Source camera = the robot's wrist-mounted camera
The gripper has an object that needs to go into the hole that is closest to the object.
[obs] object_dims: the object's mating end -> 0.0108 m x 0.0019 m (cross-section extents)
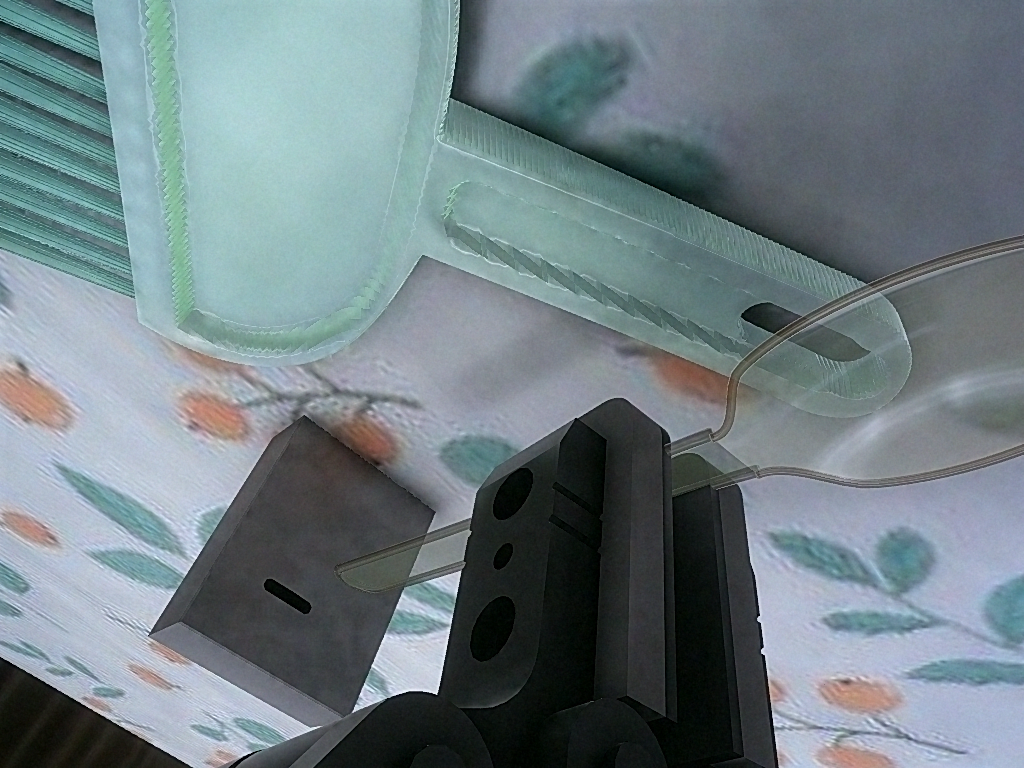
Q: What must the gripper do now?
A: Roll the object 6.3° clockwise, as seen from its tail end. Move the object 2.1 mm toward the top of the picture and 1.6 mm away from the viewer. Then push it straight in.
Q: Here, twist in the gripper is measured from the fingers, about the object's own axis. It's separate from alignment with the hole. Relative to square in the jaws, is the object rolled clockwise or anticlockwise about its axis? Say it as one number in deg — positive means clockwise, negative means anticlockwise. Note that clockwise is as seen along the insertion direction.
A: 0.0
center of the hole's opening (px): [288, 596]
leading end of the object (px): [348, 583]
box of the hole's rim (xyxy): [264, 578, 311, 613]
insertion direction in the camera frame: [-0.65, 0.37, 0.67]
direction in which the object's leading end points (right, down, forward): [-0.65, 0.35, 0.68]
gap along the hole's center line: 26.4 mm
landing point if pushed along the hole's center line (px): [284, 608]
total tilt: 0.9°
